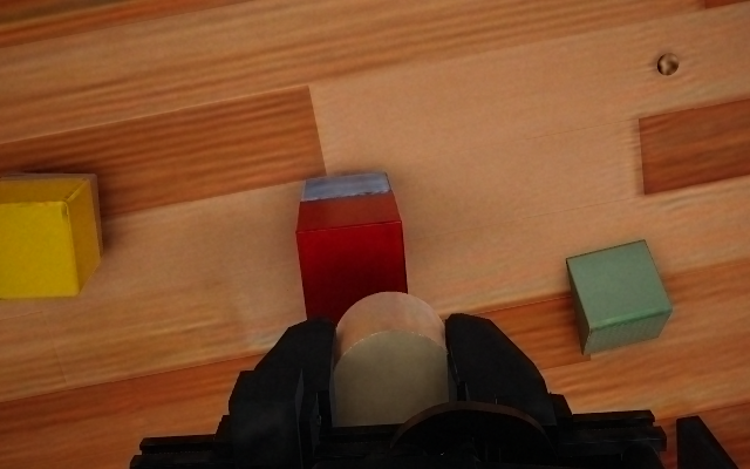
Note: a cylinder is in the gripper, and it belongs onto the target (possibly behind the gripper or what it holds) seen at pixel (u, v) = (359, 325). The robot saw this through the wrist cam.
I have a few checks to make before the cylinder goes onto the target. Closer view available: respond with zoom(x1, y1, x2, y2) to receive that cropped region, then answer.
zoom(240, 89, 620, 469)
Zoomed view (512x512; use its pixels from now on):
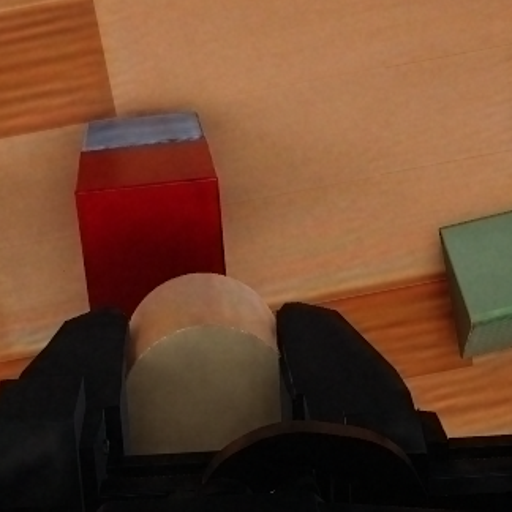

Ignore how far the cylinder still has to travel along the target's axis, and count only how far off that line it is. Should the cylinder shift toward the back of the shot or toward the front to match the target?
Toward the back

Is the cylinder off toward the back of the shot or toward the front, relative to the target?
Toward the front

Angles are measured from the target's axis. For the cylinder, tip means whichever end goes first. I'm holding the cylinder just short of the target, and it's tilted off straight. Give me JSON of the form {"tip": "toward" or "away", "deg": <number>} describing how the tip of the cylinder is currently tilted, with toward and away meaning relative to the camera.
{"tip": "away", "deg": 5.4}

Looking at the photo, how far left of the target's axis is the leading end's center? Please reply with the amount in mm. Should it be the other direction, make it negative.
-7.5

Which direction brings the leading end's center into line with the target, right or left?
Left

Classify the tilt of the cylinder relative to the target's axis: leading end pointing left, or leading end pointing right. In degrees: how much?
0.7 degrees left

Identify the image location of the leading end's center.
(202, 345)

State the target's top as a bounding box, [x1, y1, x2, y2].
[72, 175, 241, 449]

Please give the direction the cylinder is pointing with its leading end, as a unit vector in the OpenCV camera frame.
[-0.06, -0.21, 0.98]

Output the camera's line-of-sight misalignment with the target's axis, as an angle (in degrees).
24.0

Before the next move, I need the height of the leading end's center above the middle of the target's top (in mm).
24.1

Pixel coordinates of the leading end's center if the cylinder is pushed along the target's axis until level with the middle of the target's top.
(193, 296)
